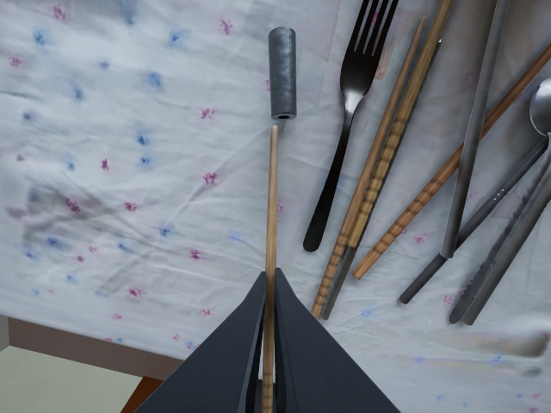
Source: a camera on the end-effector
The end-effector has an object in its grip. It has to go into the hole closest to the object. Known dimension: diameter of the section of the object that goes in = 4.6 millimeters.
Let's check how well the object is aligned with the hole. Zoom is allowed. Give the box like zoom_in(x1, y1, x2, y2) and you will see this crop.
zoom_in(240, 90, 340, 190)
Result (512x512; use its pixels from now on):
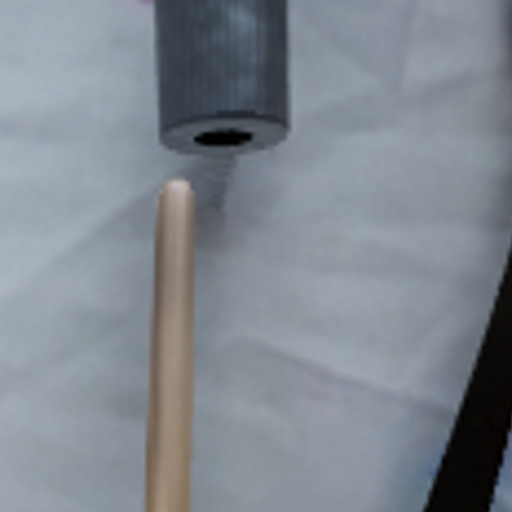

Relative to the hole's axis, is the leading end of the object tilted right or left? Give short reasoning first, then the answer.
Leading end at (176, 183)
30 mm back along its center line: (168, 484)
If it were straight, that would be at (187, 482)
The difference has a component of 18.0 px left
At about 9.35 px/mm, that's 18.0 / 9.35 = 1.9 mm
Its back end leans asin(1.9 / 30) = 4° that way, so its leading end points right
Answer: right

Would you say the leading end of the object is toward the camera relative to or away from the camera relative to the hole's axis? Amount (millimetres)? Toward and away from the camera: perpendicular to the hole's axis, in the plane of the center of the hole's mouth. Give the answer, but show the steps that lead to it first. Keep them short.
Leading end at (176, 183), hole at (224, 138)
Gap along the axis ≈ 5.2 mm
Pushed straight in, it lands at (174, 126)
Its miss has a component of 14.6 px toward the camera
Scale that way ≈ 2.83 px/mm
Offset = 14.6 / 2.83 = 5.2 mm
Answer: 5.2 mm toward

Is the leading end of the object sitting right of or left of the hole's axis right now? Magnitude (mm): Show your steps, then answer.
Leading end at (176, 183), hole at (224, 138)
Gap along the axis ≈ 5.2 mm
Pushed straight in, it lands at (174, 126)
Its miss has a component of 49.6 px left
Scale that way ≈ 9.83 px/mm
Offset = 49.6 / 9.83 = 5.0 mm
Answer: 5.0 mm left

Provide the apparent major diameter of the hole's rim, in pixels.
61

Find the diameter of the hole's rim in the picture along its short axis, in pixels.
17

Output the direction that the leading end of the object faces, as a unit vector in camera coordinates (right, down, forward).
[0.03, -0.99, -0.16]
